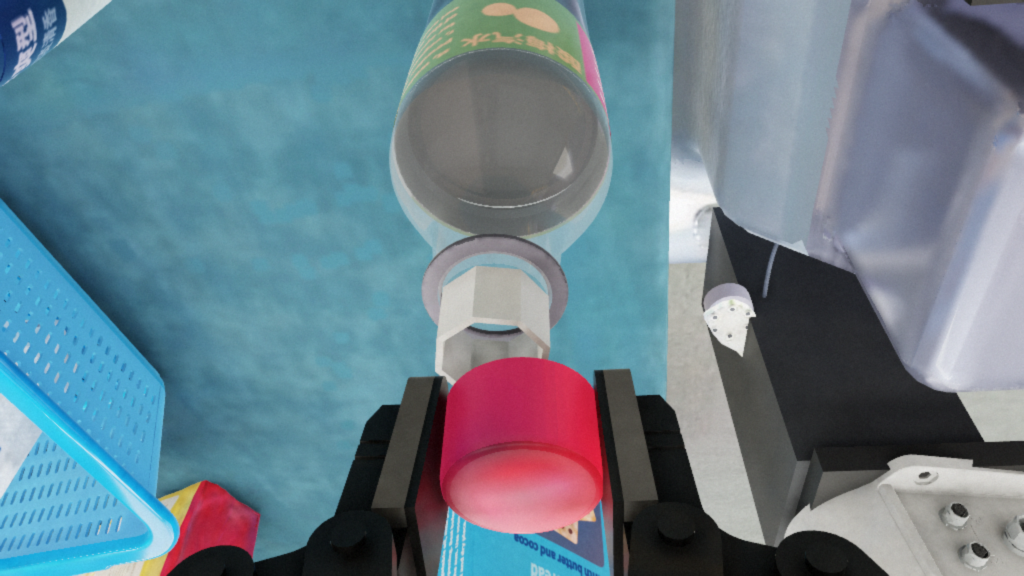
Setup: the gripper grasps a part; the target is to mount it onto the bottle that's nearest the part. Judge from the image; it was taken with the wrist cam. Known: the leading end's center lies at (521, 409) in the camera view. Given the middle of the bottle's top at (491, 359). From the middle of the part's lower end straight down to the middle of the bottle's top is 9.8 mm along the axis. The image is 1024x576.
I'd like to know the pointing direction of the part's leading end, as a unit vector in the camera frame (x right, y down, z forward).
[0.00, -0.66, 0.75]
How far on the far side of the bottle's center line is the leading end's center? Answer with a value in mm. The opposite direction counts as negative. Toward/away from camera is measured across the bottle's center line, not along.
3.6
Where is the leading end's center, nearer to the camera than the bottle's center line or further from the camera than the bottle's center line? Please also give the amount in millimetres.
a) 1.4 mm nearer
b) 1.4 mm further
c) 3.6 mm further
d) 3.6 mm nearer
c
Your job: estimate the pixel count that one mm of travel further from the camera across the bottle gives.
3.4
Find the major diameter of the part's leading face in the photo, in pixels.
152 px
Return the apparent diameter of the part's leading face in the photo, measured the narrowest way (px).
98 px
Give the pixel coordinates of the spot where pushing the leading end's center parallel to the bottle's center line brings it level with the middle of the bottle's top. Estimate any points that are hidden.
(522, 372)
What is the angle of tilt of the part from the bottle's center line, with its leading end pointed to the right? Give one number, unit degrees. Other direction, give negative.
-0.7
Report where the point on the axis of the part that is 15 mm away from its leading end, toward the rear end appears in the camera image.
(522, 473)
